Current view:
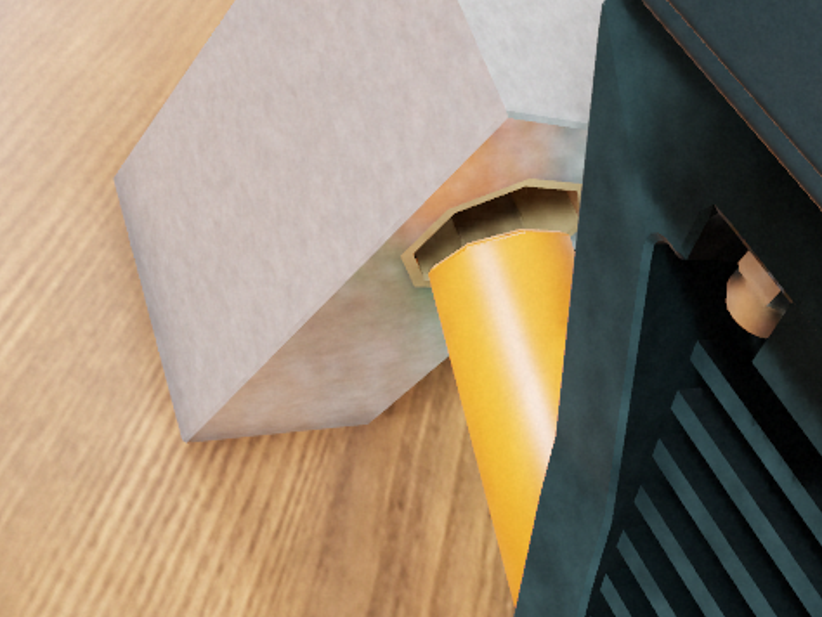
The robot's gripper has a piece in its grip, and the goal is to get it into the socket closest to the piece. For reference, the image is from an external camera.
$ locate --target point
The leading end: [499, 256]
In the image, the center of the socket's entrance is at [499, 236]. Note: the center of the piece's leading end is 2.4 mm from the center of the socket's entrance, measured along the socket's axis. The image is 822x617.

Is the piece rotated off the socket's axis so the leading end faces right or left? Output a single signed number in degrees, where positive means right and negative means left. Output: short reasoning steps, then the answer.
Leading end at [499, 256]
20 mm back along its center line: [541, 407]
If it were straight, that would be at [557, 398]
The difference has a component of 18.1 px left
At about 8.32 px/mm, that's 18.1 / 8.32 = 2.2 mm
Its tail end leans asin(2.2 / 20) = 6° that way, so its leading end points right
=> +6
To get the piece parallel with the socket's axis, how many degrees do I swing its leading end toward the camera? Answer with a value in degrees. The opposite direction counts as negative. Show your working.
If it were straight, the piece would be seen about 66° from end-on
It's seen about 72° from end-on
Its tail end leans 72 - 66 = 6° away from the camera, so its leading end points toward the camera
=> -6
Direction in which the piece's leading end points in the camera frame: [-0.27, -0.91, 0.30]
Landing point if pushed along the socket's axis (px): [492, 240]
